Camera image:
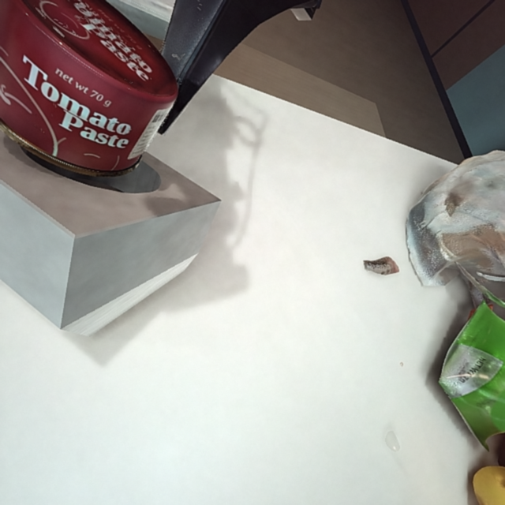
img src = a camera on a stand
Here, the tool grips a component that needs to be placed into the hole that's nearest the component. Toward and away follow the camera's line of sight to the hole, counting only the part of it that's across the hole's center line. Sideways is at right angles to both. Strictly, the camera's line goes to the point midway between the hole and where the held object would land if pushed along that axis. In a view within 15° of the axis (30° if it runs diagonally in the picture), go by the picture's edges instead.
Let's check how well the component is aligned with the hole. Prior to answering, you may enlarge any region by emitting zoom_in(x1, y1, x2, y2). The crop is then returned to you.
zoom_in(0, 0, 290, 290)
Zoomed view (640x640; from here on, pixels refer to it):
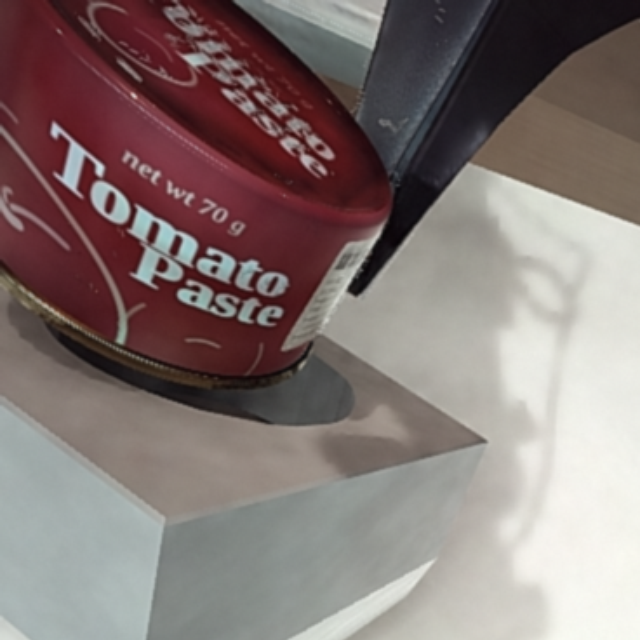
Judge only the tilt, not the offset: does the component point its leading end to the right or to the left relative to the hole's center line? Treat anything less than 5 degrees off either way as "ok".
Left
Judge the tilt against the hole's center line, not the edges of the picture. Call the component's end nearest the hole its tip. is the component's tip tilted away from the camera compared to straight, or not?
yes
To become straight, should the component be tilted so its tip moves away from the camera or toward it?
It should be tilted so its tip moves toward the camera.
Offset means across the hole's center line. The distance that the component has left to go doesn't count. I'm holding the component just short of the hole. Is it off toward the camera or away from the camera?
It's off toward the camera.
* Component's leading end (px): [163, 272]
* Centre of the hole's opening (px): [219, 355]
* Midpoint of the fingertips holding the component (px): [192, 215]
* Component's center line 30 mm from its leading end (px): [220, 127]
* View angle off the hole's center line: 69 degrees
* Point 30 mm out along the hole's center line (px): [246, 206]
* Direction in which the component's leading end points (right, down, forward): [-0.68, 0.49, 0.55]
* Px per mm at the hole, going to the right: 5.6
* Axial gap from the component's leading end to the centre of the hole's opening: 13.9 mm
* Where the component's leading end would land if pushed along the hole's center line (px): [154, 343]
